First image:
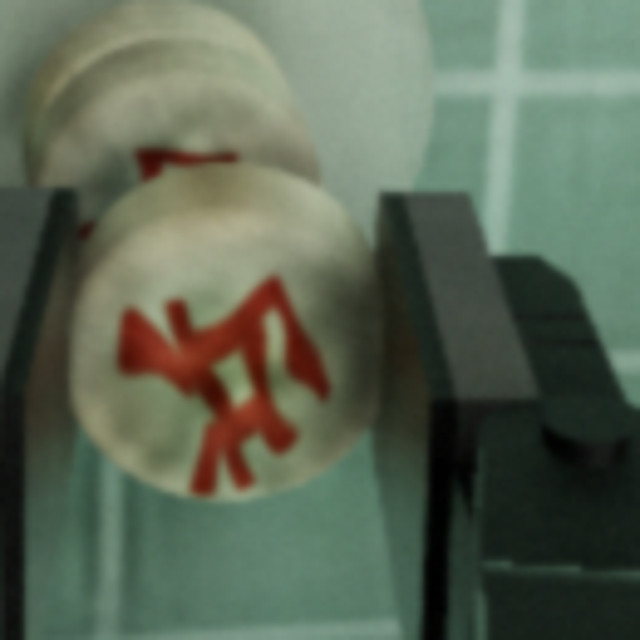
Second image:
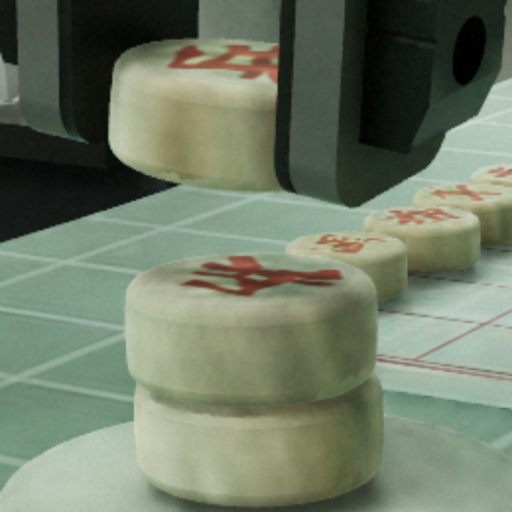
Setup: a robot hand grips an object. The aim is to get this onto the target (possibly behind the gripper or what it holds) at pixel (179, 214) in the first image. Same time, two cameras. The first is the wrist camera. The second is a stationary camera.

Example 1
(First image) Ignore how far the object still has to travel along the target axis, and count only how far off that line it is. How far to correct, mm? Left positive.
2 mm
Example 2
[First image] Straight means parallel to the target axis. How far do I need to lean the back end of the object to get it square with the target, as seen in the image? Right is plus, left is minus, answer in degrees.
7°
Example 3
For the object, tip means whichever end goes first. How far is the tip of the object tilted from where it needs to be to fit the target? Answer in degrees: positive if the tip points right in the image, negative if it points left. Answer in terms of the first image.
+7°
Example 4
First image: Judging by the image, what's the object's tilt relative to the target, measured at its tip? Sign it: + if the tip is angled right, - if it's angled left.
7°
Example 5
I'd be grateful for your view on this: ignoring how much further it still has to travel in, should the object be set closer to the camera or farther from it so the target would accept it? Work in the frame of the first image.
closer
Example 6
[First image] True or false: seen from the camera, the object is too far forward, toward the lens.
False
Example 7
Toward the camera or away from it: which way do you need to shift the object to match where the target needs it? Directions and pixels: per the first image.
Toward
